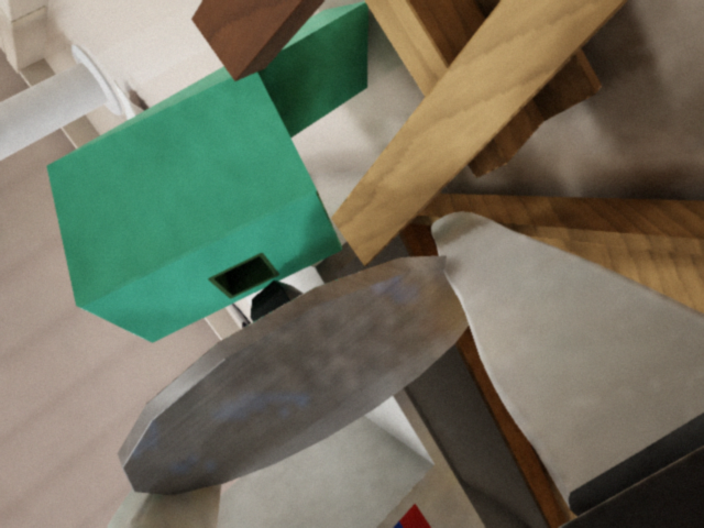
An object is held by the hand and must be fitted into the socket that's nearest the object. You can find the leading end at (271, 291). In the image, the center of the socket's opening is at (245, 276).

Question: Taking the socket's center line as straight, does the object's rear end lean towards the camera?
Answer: Yes

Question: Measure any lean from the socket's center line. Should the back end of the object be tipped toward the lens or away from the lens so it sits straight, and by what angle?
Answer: Away from the lens, 2°
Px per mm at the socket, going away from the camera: 2.2
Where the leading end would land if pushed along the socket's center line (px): (266, 280)
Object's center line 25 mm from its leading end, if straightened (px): (313, 394)
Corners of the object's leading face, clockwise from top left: (247, 299), (274, 277), (294, 283), (269, 305)
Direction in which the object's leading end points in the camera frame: [-0.49, -0.75, 0.44]

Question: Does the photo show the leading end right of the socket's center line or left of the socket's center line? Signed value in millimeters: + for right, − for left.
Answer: 4.0

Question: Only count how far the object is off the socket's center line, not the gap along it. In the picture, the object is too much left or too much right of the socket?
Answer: Too much right
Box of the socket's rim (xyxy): [213, 255, 275, 295]

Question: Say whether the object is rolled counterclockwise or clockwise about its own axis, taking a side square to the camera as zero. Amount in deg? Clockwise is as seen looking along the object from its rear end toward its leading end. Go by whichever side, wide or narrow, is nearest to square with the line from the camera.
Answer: Counterclockwise, 26°

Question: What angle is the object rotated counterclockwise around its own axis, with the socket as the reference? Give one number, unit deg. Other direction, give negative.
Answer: 19
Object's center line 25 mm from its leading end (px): (323, 388)
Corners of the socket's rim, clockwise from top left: (213, 278), (259, 255), (275, 275), (232, 295)

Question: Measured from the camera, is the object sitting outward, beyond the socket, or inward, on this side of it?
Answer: Outward

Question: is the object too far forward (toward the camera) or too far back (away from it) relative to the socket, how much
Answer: too far back, 5.0 mm
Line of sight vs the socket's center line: 61°

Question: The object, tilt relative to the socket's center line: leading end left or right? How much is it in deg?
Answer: Left, 5°

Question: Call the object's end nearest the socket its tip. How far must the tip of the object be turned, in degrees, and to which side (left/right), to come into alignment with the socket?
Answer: 5 degrees, right
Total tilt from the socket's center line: 6°
